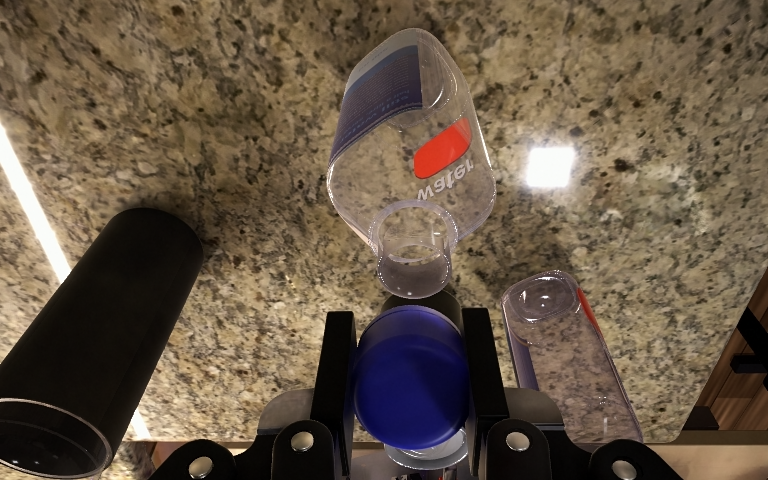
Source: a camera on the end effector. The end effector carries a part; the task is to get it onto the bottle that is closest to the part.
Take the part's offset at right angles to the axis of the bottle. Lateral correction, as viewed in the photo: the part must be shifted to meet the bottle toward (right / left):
Right
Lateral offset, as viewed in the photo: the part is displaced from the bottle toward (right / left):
Left
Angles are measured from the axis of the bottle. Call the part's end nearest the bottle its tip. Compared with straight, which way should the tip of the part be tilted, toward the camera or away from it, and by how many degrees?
Toward the camera, 25°
